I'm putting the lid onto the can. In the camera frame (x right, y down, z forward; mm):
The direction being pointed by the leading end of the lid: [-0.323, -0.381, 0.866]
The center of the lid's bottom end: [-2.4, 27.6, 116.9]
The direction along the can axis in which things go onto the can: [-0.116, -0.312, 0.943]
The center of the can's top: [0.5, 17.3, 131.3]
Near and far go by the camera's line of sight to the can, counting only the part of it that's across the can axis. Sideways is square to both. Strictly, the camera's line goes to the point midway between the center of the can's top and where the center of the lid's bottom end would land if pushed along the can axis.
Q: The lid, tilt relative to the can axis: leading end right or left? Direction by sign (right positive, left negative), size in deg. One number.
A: -10.9
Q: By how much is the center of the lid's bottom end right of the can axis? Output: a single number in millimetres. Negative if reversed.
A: -6
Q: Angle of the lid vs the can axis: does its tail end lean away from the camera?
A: yes
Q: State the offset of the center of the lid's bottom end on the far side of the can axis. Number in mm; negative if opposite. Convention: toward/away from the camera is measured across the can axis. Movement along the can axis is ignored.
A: 4
